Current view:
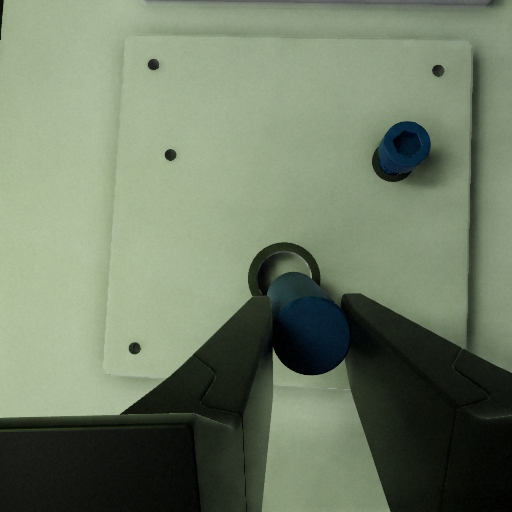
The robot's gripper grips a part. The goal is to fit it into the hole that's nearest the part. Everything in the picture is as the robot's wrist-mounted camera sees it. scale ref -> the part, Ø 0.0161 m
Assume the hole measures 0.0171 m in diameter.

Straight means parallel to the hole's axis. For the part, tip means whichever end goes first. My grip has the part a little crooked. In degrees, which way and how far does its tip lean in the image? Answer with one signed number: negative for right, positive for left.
3°
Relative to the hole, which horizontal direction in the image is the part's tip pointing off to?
Left
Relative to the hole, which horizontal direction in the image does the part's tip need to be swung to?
Right
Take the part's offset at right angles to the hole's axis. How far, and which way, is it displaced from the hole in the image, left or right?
2.8 mm right
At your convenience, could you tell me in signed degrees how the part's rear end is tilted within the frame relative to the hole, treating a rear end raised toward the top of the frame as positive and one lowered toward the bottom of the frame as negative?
-8°
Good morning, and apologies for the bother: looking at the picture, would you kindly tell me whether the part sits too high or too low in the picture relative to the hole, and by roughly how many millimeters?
Too low, by 6.0 mm
